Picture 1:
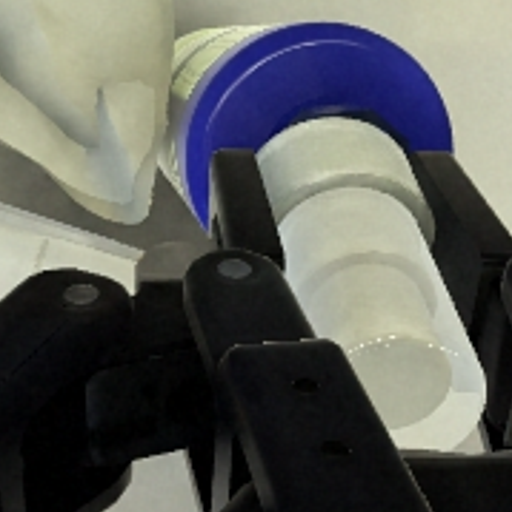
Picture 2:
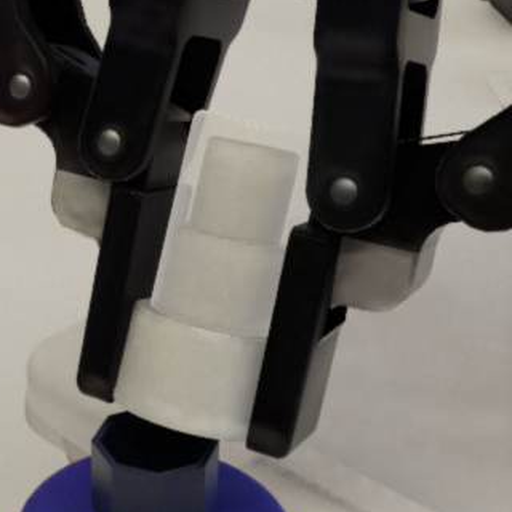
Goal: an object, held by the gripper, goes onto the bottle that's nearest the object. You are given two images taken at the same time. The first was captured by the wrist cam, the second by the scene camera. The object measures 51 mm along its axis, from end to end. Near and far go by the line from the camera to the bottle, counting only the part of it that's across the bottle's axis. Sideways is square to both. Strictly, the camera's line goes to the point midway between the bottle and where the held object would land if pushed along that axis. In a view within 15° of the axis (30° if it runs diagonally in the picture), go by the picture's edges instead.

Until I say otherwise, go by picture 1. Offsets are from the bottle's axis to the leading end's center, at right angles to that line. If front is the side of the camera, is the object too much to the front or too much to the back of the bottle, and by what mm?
Too much to the front, 4 mm.

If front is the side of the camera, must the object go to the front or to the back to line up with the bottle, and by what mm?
To the back, 4 mm.

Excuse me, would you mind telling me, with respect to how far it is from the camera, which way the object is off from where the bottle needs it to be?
Too near the camera

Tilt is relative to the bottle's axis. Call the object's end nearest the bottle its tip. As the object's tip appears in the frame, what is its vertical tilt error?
Tip tilted up

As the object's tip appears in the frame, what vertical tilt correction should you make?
Tip tilted down

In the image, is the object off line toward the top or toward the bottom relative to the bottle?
Toward the bottom
